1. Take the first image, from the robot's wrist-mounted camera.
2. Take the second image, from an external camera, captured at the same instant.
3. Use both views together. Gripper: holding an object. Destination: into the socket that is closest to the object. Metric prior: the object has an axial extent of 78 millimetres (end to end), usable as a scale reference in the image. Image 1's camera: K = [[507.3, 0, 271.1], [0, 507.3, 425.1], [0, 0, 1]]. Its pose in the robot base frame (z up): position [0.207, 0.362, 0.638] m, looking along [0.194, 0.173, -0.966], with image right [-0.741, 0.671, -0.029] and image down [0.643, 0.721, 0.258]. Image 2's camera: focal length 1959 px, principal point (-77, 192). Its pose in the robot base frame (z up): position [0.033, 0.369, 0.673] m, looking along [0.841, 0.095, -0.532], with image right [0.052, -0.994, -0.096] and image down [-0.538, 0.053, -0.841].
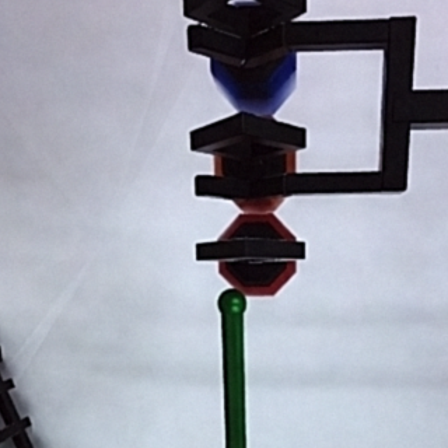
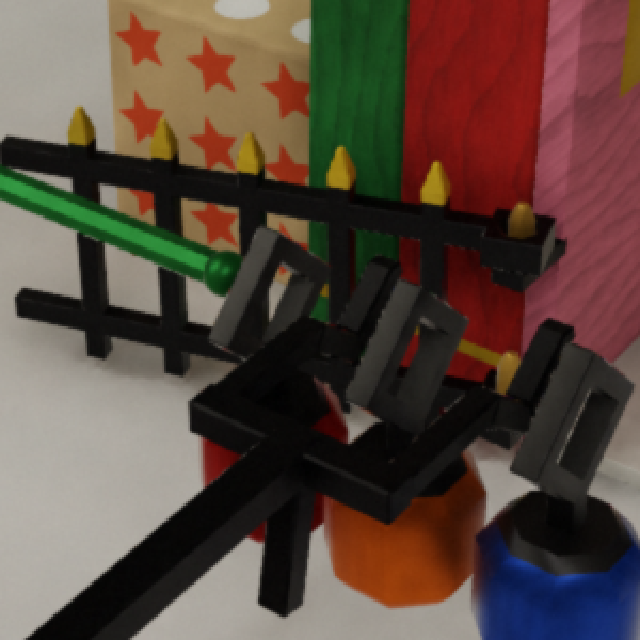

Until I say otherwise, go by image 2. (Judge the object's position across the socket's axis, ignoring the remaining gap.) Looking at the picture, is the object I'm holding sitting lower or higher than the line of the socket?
higher
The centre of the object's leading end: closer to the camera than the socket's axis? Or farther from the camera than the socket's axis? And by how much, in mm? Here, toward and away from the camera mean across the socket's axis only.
Farther, 3.8 mm
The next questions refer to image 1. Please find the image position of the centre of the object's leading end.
(231, 288)
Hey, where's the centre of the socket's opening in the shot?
(248, 149)
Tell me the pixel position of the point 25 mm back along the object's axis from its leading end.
(235, 422)
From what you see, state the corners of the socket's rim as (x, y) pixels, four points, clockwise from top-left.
(211, 150), (245, 140), (284, 148), (250, 157)
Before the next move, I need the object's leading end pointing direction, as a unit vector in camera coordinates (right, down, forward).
[-0.01, -0.96, -0.28]
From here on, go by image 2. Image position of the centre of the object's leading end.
(245, 281)
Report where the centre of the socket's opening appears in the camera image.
(395, 354)
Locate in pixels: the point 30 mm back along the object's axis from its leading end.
(47, 201)
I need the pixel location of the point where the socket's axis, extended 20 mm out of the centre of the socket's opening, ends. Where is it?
(239, 290)
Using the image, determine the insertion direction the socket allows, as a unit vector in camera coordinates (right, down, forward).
[0.71, 0.30, -0.64]
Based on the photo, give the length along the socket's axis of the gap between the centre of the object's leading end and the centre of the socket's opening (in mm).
21.9 mm
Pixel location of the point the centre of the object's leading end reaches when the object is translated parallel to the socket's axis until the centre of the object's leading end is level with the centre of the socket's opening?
(414, 350)
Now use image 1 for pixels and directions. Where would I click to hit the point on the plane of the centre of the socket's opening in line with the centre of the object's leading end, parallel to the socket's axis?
(227, 152)
